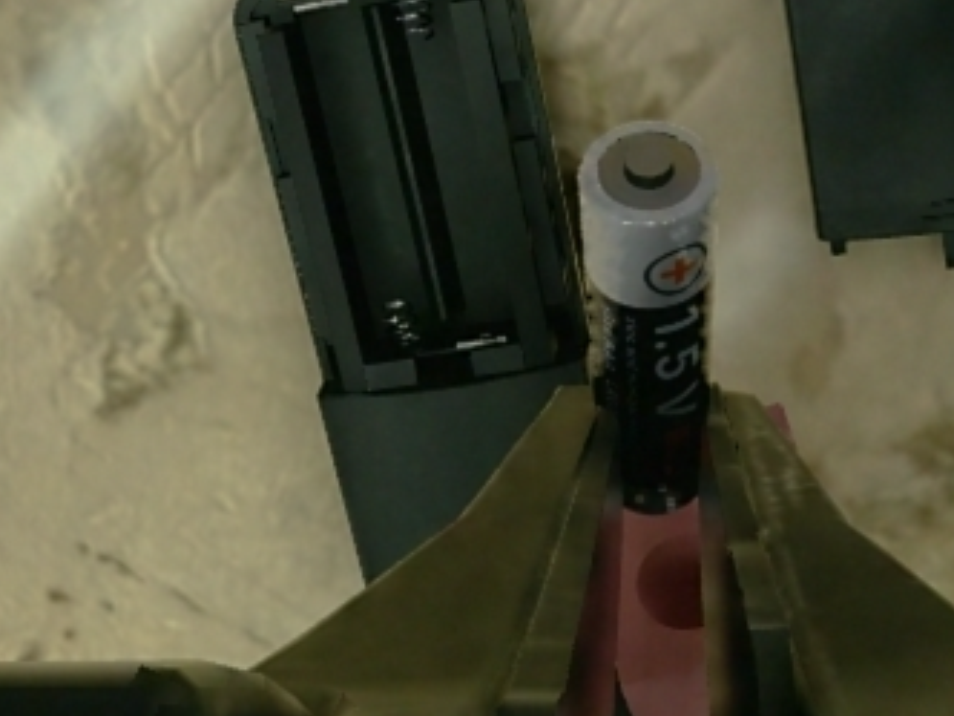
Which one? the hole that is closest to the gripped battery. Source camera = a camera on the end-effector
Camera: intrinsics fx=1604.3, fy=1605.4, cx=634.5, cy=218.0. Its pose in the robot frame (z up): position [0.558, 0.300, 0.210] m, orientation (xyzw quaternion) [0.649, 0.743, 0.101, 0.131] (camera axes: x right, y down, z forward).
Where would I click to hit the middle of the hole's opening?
(687, 580)
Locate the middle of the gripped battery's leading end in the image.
(653, 469)
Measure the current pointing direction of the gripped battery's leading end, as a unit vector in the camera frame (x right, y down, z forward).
[0.02, 0.63, 0.78]
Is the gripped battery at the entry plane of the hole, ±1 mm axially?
No
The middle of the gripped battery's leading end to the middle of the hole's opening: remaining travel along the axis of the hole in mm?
23.1 mm
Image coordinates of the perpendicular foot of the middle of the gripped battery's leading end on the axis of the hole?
(653, 466)
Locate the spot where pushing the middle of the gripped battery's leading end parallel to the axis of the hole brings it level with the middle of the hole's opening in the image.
(687, 583)
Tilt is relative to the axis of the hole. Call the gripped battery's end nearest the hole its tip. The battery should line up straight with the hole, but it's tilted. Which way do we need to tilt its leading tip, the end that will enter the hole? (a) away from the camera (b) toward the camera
b
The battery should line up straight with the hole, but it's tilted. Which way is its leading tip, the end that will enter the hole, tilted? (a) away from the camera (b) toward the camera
a
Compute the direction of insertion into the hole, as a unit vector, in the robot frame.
[0.82, 0.23, -0.52]
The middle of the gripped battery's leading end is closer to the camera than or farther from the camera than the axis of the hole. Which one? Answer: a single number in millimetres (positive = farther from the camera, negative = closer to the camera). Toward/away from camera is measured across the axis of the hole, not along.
-0.3
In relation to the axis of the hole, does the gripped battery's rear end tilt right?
Yes
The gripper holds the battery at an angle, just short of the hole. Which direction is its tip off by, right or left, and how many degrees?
Left, 8 degrees
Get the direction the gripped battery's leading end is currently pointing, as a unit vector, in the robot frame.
[0.84, 0.09, -0.53]
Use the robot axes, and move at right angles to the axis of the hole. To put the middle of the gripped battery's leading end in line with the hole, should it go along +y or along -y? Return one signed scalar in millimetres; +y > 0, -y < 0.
0.0
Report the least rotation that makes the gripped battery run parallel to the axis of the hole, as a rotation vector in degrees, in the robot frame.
[5, 0, 7]
